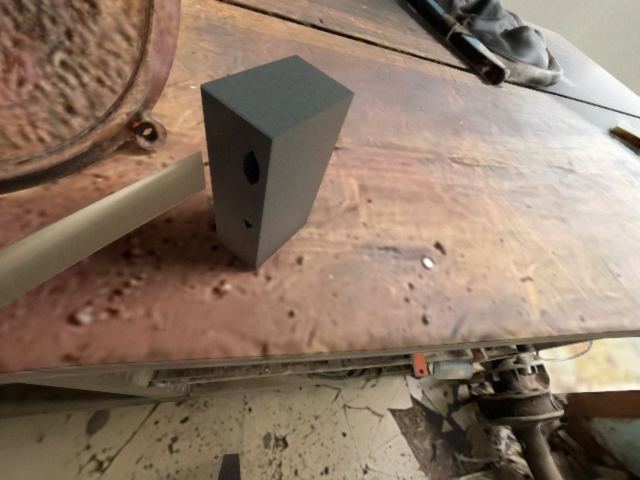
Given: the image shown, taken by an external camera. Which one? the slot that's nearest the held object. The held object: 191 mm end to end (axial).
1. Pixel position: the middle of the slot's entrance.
x=251, y=169
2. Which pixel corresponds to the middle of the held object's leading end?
x=203, y=170
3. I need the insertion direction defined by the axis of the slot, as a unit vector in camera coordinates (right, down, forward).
[0.57, -0.59, 0.57]
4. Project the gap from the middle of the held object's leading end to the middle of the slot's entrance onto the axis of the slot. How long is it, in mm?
12.7 mm
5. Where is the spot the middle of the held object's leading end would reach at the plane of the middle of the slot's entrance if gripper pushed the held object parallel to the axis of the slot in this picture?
x=239, y=151
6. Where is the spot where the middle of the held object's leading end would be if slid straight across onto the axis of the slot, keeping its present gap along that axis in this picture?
x=217, y=189
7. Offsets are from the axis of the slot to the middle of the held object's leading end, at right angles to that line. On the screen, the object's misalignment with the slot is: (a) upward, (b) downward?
(a) upward
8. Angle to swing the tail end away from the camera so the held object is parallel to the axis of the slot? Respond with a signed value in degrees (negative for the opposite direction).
0
